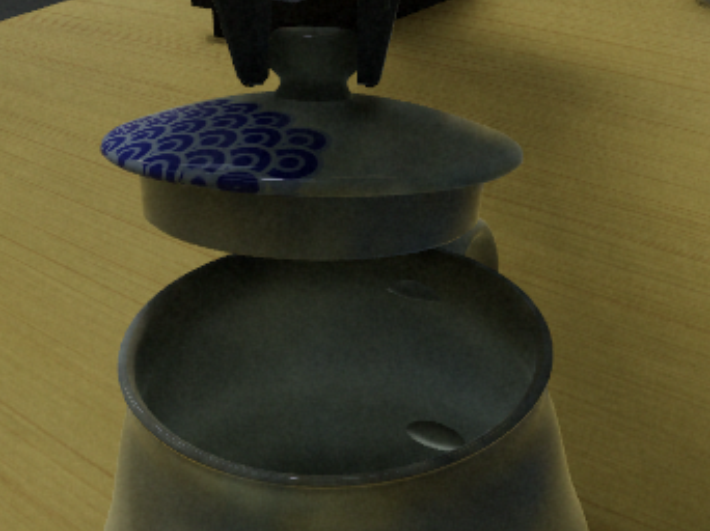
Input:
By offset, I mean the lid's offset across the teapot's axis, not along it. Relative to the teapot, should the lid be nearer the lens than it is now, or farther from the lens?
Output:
Nearer

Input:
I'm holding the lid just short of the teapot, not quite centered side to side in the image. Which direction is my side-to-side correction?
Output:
Rightward.

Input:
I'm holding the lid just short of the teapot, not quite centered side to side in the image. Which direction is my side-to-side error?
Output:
Leftward.

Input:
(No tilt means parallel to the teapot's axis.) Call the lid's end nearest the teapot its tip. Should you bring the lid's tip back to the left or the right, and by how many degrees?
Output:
The right, 4°

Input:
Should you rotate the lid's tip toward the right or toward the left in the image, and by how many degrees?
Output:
Toward the right, 4°

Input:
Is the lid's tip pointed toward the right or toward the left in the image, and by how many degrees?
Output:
Toward the left, 4°

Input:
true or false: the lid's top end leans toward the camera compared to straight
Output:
false
